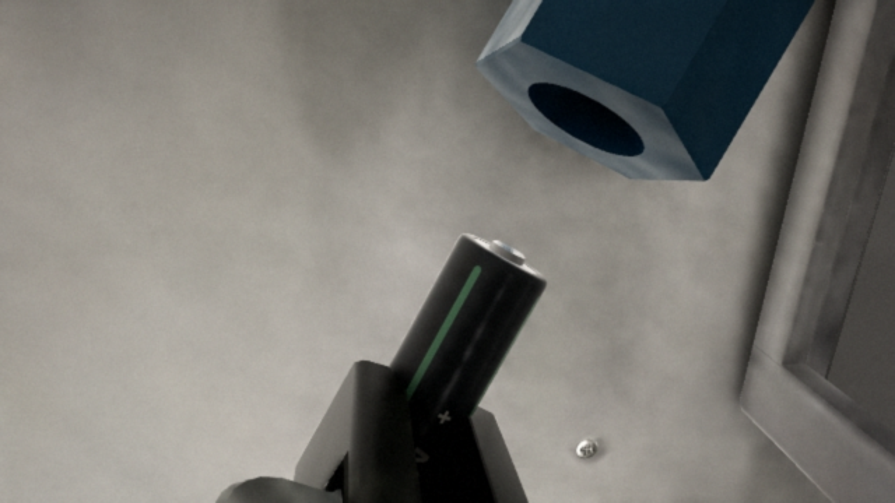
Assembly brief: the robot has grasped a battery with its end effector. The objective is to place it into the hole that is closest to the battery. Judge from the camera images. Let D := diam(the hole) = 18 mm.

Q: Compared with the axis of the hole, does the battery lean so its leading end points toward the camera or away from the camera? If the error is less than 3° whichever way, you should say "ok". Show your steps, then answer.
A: If it were straight, the battery would be seen about 86° from end-on
It's seen about 95° from end-on
Its tail end leans 95 - 86 = 9° away from the camera, so its leading end points toward the camera
So: Toward
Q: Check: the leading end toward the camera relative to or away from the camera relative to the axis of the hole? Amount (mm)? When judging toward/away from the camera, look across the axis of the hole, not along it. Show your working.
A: Leading end at [510, 247], hole at [584, 121]
Gap along the axis ≈ 20.3 mm
Pushed straight in, it lands at [583, 124]
Its miss has a component of 3.6 px away from the camera
Scale that way ≈ 2.3 px/mm
Offset = 3.6 / 2.3 = 1.6 mm
So: 1.6 mm away
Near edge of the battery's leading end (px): [508, 251]
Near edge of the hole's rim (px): [596, 100]
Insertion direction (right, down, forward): [0.51, -0.86, 0.01]
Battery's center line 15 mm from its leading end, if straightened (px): [455, 339]
